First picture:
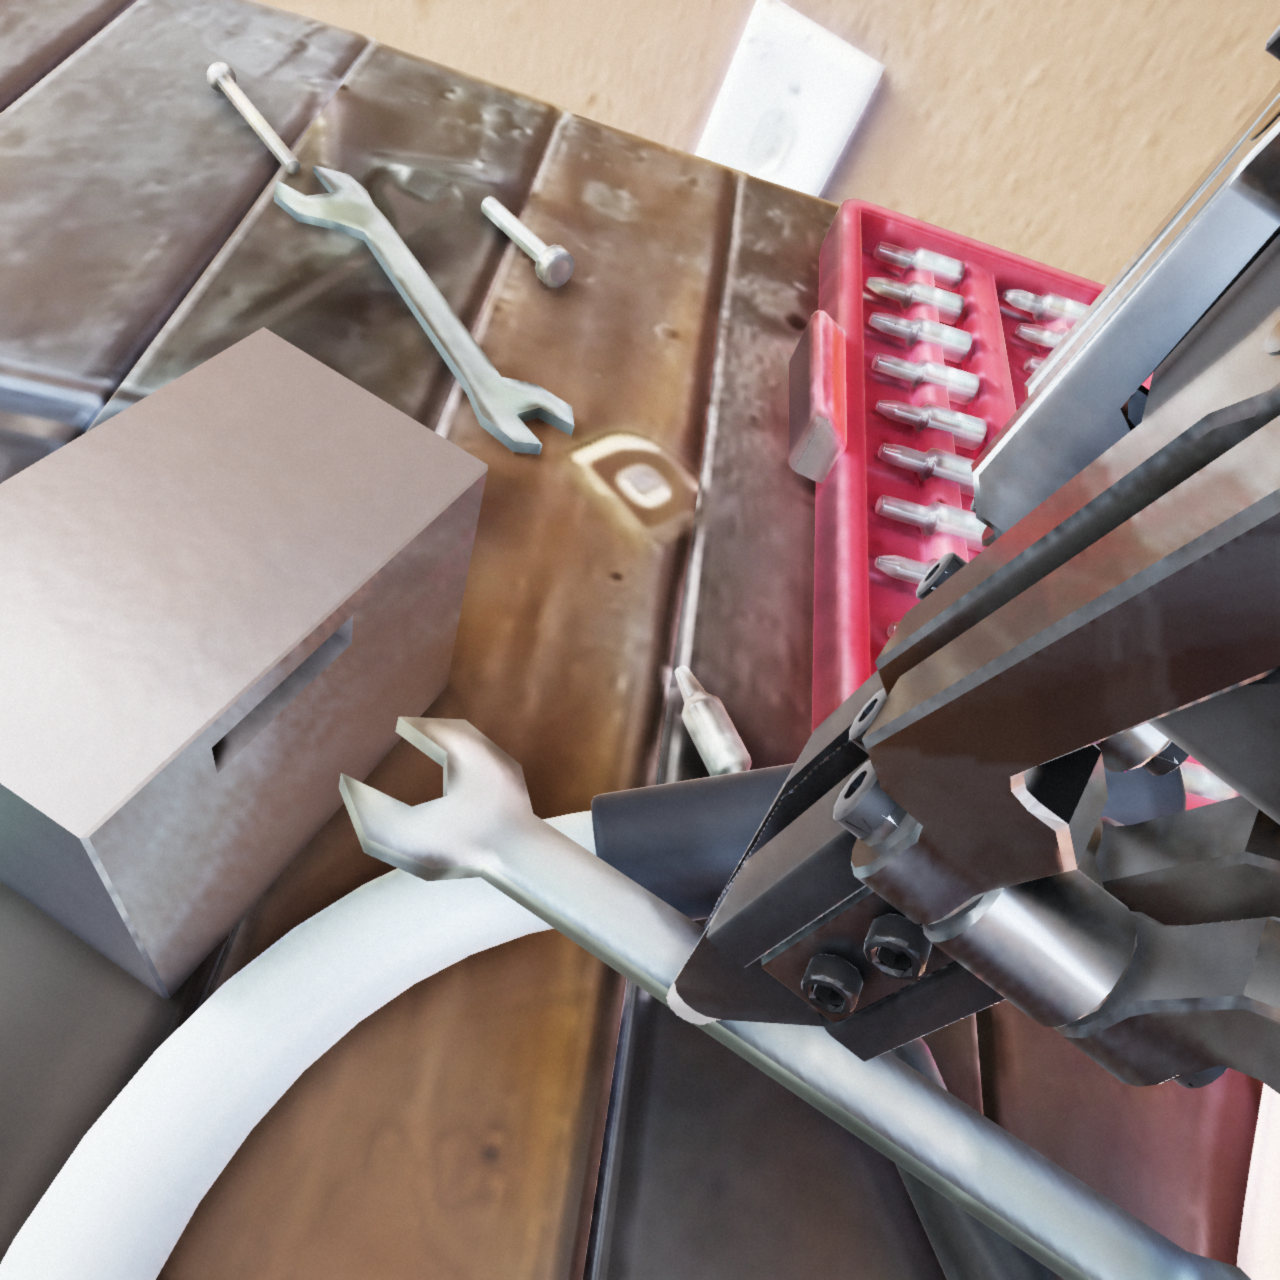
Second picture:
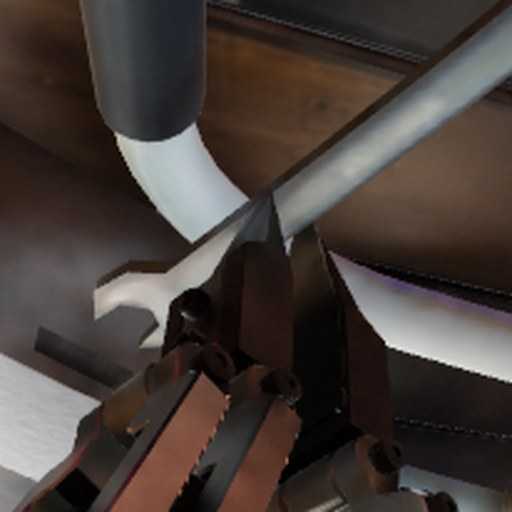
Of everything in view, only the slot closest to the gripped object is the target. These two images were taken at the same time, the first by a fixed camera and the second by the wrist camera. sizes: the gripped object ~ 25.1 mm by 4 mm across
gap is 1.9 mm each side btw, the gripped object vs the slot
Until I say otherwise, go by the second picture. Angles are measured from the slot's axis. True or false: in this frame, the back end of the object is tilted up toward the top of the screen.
False
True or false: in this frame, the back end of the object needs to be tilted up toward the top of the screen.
True
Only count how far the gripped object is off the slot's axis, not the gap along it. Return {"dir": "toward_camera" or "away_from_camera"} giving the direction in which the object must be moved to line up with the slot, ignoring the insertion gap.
{"dir": "toward_camera"}
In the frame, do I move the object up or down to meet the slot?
down
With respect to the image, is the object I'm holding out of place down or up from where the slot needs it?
up
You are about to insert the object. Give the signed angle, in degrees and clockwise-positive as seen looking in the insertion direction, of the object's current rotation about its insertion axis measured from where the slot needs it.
+7°
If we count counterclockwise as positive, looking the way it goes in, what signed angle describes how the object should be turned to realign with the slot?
7°
